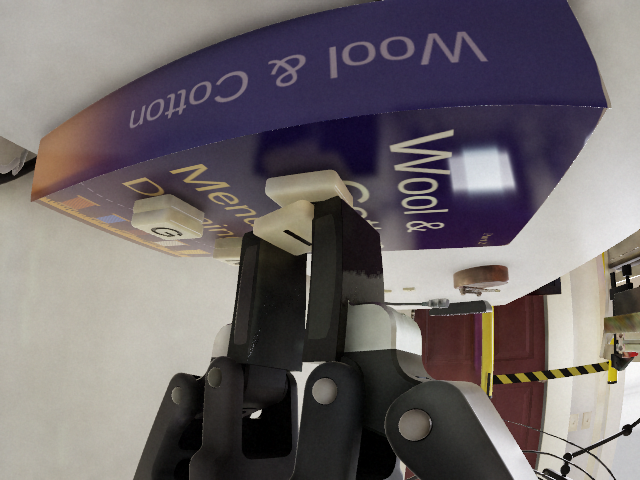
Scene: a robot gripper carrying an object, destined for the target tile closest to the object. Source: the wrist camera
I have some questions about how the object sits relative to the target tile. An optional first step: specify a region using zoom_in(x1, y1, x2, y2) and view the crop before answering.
zoom_in(230, 130, 390, 290)
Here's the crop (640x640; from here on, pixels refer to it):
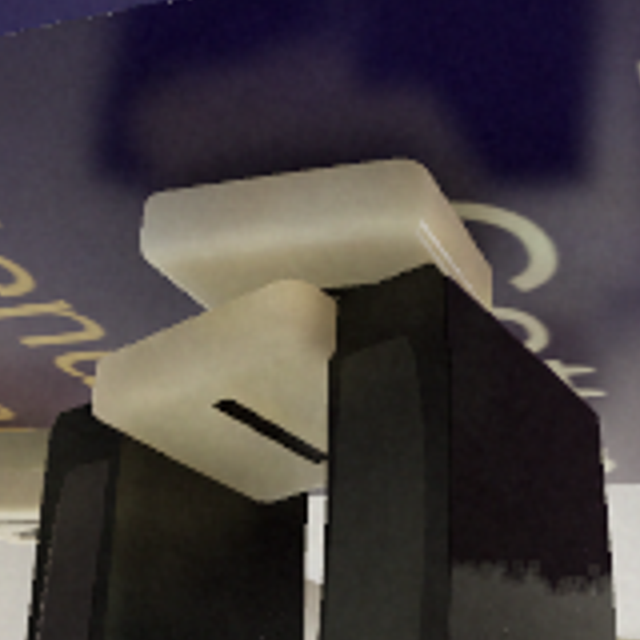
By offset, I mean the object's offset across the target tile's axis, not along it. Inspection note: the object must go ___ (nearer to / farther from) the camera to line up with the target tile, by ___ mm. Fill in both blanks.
Nearer to, 6.0 mm
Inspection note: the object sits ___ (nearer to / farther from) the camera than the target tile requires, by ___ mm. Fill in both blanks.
Farther from, 6.0 mm
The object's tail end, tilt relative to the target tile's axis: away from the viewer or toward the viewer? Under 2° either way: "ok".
toward
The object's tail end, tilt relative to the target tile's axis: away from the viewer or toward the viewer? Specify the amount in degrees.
11° toward
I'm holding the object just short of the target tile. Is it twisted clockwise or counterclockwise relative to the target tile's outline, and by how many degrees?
Counterclockwise, 18 degrees.
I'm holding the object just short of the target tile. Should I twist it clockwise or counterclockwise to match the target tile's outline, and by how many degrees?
Clockwise, 18 degrees.
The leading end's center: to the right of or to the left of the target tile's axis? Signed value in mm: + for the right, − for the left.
-2.7
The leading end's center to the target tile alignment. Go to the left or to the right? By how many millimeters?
2.7 mm right
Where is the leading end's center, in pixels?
(278,377)
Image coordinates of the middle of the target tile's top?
(323,294)
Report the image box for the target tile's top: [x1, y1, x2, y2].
[127, 218, 499, 353]
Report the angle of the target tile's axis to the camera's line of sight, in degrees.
68
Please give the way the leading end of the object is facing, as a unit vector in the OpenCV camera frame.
[0.02, -0.89, 0.45]
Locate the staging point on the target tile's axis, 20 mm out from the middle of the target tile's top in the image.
(308,591)
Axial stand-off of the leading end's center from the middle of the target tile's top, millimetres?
4.0 mm
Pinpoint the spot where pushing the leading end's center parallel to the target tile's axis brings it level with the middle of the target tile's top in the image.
(282,324)
